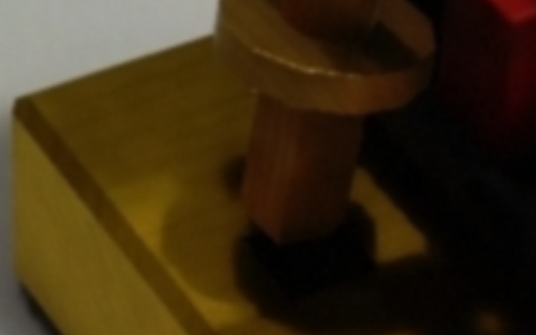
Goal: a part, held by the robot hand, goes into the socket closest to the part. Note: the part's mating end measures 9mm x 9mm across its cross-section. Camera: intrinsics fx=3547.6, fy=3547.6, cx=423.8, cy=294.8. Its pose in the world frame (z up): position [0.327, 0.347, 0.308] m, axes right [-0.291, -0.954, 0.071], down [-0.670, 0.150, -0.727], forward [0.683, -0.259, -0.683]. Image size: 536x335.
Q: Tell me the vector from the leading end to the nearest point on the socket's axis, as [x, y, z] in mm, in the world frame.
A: [-0.4, -2.6, 0.0]

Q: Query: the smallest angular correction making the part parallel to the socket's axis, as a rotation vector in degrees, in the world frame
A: [-9, -9, 0]

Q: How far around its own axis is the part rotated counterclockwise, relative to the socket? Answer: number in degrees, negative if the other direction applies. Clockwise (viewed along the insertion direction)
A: 1

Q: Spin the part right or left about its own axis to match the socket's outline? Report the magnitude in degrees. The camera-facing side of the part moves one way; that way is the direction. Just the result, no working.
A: left, 1 degree

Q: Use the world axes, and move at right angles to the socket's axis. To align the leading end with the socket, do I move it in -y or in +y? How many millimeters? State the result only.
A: -y, 3 mm

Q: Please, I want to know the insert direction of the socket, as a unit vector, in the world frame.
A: [0.00, 0.00, -1.00]

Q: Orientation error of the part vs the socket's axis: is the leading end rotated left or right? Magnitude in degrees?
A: left, 6 degrees

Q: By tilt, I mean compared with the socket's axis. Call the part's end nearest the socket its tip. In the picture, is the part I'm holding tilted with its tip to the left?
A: Yes

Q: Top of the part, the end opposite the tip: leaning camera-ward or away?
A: Away

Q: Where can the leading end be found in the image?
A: (288, 226)

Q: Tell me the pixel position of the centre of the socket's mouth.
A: (309, 253)

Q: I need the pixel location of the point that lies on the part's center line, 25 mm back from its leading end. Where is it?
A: (325, 36)

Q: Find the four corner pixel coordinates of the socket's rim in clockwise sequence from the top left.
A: (246, 240), (325, 211), (373, 267), (293, 296)

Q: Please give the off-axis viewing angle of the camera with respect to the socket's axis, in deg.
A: 47 degrees

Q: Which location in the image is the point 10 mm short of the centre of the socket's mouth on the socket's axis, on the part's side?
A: (314, 188)

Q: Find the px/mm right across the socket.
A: 8.7

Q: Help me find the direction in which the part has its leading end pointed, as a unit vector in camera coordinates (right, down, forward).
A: [-0.18, 0.83, 0.52]

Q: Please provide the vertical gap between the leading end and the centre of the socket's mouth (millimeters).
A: 4 mm

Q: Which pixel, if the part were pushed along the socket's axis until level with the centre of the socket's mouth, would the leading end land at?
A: (287, 254)
